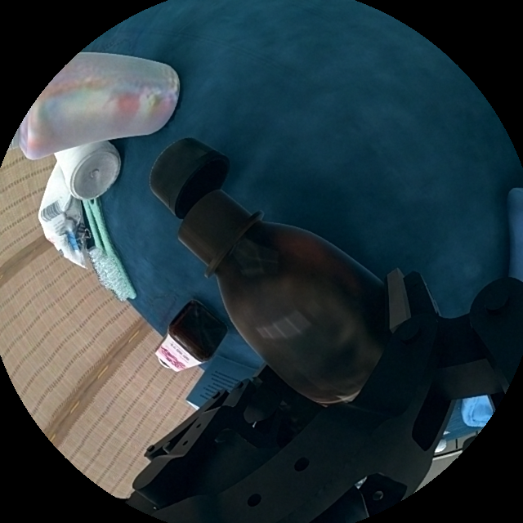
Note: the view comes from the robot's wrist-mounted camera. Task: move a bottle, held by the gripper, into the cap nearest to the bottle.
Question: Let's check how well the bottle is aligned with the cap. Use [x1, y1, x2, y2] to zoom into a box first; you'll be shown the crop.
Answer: [70, 80, 350, 360]
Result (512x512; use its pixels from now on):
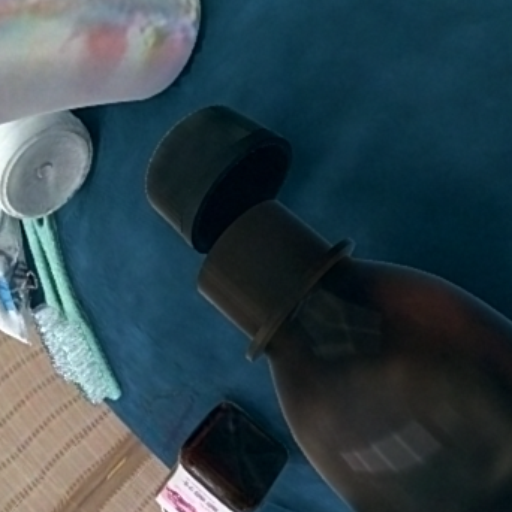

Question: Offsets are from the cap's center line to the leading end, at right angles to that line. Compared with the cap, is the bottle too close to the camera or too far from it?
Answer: Too close

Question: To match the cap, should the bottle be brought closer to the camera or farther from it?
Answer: Farther

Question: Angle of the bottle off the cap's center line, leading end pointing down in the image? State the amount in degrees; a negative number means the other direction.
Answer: -1

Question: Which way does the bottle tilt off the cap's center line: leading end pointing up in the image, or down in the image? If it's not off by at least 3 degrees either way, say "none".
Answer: none
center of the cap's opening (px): [245, 198]
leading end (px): [240, 247]
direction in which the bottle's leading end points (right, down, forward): [-0.75, -0.66, -0.05]
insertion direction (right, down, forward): [-0.77, -0.64, -0.04]
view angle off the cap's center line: 65 degrees
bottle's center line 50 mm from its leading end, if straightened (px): [422, 399]
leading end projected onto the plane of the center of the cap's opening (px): [217, 228]
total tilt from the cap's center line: 1 degree
